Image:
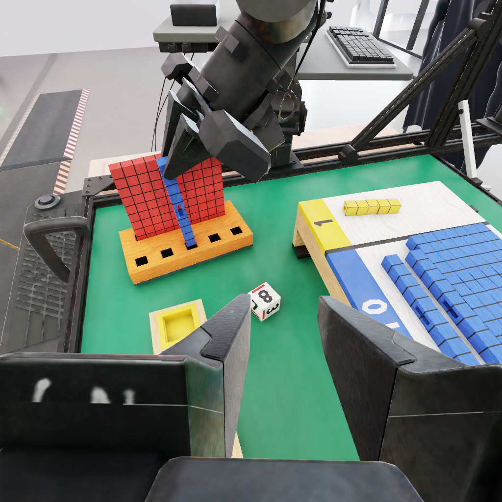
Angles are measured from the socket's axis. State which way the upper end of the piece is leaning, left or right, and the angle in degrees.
Left, 4 degrees

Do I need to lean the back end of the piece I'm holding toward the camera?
No.

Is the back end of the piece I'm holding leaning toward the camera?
Yes.

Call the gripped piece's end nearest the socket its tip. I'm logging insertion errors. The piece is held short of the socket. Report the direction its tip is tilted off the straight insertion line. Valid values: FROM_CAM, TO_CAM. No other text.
FROM_CAM
